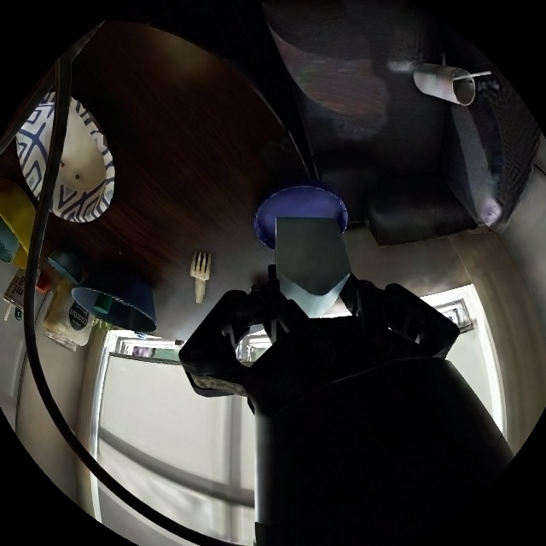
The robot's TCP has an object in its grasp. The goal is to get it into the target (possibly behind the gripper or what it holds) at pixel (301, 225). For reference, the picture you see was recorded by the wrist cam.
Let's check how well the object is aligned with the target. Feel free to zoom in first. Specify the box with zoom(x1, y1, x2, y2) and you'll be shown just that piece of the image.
zoom(170, 100, 420, 350)
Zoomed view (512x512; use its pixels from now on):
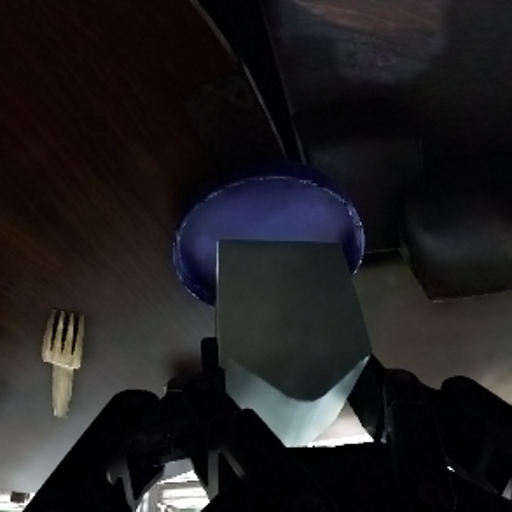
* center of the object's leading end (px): x=273, y=283
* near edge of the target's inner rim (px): x=258, y=177
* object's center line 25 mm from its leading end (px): x=279, y=327
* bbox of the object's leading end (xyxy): [214, 238, 341, 319]
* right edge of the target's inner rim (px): x=362, y=247
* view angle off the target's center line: 42 degrees
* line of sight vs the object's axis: 46 degrees
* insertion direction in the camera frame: [0.01, -0.82, 0.58]
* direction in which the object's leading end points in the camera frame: [-0.02, -0.82, 0.57]
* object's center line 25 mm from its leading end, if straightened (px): x=278, y=327
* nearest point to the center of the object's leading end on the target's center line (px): x=274, y=289
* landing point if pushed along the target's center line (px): x=268, y=251
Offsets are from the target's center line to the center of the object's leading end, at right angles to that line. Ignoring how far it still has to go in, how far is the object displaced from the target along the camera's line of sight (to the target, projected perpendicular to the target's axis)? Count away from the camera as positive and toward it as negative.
-3.9 mm
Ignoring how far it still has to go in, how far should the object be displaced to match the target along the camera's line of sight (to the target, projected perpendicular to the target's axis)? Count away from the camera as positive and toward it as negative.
+3.9 mm
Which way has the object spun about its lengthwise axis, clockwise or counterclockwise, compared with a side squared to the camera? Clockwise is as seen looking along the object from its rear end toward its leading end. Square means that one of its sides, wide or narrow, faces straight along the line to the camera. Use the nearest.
clockwise
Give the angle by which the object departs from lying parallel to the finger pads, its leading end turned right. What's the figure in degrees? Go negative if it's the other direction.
1
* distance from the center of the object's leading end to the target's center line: 3.9 mm
